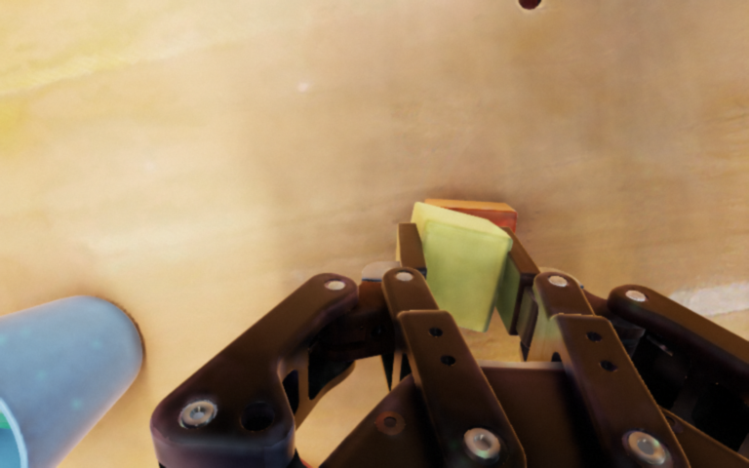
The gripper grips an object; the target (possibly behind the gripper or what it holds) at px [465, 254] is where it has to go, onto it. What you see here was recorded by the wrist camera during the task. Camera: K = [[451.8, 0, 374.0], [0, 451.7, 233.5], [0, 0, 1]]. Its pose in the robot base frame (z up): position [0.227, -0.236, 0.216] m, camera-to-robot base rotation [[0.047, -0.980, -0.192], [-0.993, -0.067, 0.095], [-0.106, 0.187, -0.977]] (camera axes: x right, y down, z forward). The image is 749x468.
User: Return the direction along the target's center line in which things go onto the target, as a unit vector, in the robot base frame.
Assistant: [0.00, 0.00, -1.00]
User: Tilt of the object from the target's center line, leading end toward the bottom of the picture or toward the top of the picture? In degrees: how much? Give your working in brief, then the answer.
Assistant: Leading end at [442, 250]
20 mm back along its center line: [446, 266]
If it were straight, that would be at [445, 263]
The difference has a component of 3.5 px toward the bottom of the picture
At about 2.8 px/mm, that's 3.5 / 2.8 = 1.2 mm
Its back end leans asin(1.2 / 20) = 3° that way, so its leading end points toward the top of the picture
So: 3° up
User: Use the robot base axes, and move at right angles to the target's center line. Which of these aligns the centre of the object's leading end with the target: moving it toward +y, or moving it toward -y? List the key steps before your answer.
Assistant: Move to the right ≈ 9.5 mm, along [0.05, -1.00, 0.00]
Move toward the bottom of the picture ≈ 2.6 mm, along [-1.00, -0.05, 0.00]
y: 9.5 × -1.0 + 2.6 × -0.05 = -9.6 mm
So: -y
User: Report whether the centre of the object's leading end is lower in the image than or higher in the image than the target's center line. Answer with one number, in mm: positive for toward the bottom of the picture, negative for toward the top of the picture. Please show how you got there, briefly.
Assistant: Leading end at [442, 250], target at [465, 254]
Gap along the axis ≈ 4.9 mm
Pushed straight on, it lands at [442, 247]
Its miss has a component of 6.3 px toward the top of the picture
Scale that way ≈ 2.44 px/mm
Offset = 6.3 / 2.44 = 2.6 mm
So: -2.6
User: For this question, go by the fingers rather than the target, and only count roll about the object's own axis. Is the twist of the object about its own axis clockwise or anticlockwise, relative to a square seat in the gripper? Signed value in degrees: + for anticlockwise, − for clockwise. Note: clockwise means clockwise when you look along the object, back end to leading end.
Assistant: -8
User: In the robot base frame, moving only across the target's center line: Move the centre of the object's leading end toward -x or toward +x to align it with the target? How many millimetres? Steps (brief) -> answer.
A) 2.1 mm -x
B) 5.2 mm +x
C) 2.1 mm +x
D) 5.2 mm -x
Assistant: Move to the right ≈ 9.5 mm, along [0.05, -1.00, 0.00]
Move toward the bottom of the picture ≈ 2.6 mm, along [-1.00, -0.05, 0.00]
x: 9.5 × 0.05 + 2.6 × -1.0 = -2.1 mm
So: A
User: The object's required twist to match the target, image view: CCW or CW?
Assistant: CCW
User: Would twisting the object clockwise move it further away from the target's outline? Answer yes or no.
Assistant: Yes
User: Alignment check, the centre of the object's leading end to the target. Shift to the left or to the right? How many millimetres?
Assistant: 9.5 mm right
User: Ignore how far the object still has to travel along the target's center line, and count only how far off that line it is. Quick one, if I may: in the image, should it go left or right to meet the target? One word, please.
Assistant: right
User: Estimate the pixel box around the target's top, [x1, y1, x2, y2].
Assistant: [416, 205, 518, 302]
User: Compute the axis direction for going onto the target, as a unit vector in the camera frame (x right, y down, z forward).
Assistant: [0.11, -0.19, 0.98]
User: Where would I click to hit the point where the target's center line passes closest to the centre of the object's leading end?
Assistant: [467, 257]
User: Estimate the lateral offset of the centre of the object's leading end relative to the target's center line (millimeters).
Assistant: 9.8
